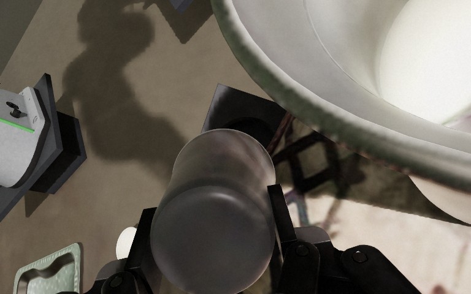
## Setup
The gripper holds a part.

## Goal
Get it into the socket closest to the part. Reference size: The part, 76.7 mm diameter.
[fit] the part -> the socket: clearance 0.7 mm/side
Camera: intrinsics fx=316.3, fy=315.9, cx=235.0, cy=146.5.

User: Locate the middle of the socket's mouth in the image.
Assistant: (246, 152)

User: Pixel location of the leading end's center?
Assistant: (223, 180)

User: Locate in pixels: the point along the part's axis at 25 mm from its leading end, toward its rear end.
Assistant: (222, 189)

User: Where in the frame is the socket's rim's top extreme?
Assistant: (246, 116)

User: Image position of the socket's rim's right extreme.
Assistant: (282, 152)

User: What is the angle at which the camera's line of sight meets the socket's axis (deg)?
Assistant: 1

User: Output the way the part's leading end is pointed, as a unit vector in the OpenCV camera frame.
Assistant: [0.01, -0.14, 0.99]

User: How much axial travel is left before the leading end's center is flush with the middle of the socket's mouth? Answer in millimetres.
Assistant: Can't tell exactly from nearly end-on: roughly 105 to 140 mm. A look from the side would settle it.

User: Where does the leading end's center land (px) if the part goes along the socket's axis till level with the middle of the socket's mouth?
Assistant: (232, 172)

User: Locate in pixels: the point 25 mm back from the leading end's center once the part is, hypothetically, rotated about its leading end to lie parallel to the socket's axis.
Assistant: (220, 182)

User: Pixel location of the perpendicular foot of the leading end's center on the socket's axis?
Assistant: (245, 150)

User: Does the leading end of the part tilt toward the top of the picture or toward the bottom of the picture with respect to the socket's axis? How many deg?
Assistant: 10° up

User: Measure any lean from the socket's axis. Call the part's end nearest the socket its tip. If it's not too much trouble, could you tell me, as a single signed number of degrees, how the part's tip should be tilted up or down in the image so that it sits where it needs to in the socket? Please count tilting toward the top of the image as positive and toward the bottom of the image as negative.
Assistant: -10°

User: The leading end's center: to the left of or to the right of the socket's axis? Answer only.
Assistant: left

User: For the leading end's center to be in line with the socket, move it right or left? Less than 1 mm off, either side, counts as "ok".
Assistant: right

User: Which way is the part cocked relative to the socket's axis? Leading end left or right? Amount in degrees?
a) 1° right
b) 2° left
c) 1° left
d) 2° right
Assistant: b

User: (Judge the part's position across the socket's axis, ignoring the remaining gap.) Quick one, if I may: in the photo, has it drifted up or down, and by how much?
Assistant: Down, 22.1 mm

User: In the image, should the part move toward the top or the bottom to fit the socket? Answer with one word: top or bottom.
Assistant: top
